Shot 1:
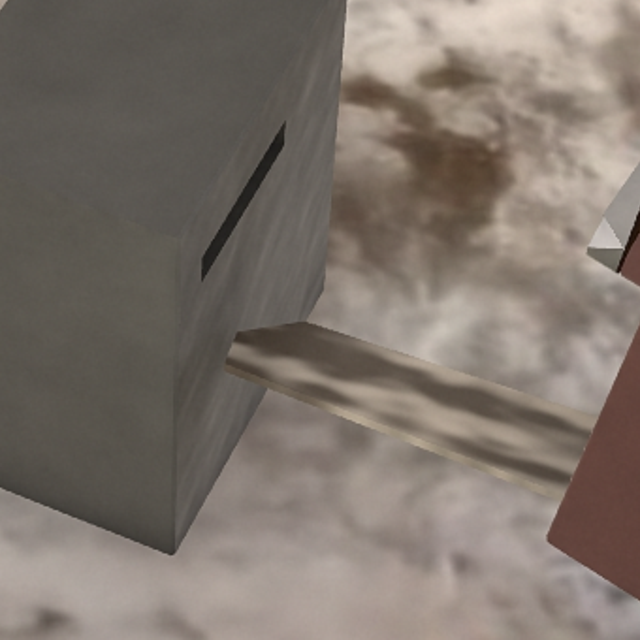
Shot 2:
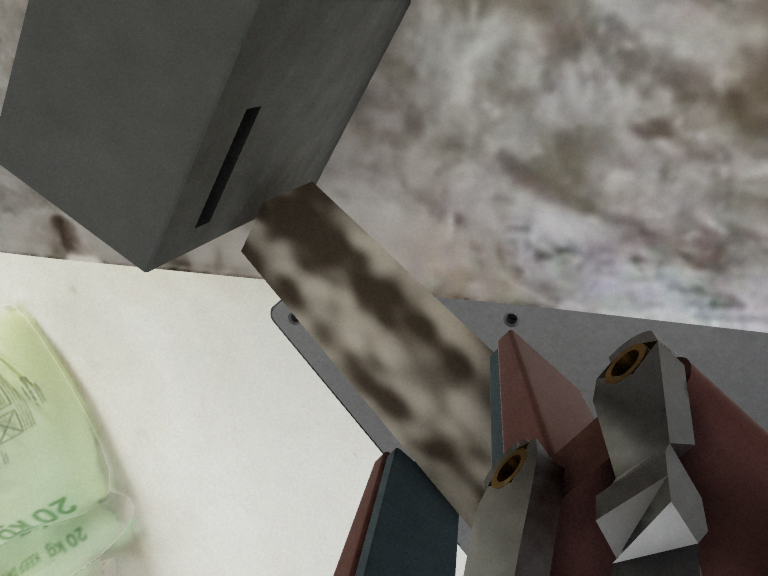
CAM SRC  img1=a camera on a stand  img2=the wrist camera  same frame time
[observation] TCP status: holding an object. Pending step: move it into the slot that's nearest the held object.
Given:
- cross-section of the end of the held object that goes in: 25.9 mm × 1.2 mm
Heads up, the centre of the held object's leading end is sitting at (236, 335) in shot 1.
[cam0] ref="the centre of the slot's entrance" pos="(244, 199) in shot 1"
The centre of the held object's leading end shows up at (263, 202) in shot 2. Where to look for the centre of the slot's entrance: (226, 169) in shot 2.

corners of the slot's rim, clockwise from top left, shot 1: (285, 119), (284, 145), (201, 283), (201, 257)
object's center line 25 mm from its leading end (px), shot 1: (380, 386)
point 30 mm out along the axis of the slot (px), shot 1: (430, 266)
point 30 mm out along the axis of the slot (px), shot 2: (339, 249)
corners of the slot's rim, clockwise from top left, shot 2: (246, 109), (261, 105), (209, 221), (194, 228)
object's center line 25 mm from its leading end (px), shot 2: (332, 275)
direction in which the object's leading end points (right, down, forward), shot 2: [-0.68, -0.71, 0.20]
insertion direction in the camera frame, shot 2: [-0.81, -0.58, 0.10]
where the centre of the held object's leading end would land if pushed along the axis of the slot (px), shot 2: (250, 192)
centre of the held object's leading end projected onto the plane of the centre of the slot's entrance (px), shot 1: (210, 326)

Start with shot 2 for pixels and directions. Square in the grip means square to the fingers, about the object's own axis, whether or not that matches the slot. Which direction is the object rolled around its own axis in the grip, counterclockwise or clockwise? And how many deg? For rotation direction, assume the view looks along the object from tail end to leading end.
15° clockwise

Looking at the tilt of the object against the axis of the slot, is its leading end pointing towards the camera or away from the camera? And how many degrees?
6° away

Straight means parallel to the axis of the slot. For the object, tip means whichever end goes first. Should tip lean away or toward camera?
toward

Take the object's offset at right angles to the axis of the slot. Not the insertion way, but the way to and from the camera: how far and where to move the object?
20.8 mm closer to the camera

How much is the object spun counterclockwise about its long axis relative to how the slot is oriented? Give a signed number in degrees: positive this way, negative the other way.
-28

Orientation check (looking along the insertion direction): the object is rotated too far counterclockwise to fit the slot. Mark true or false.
False

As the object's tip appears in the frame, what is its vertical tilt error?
Tip tilted up
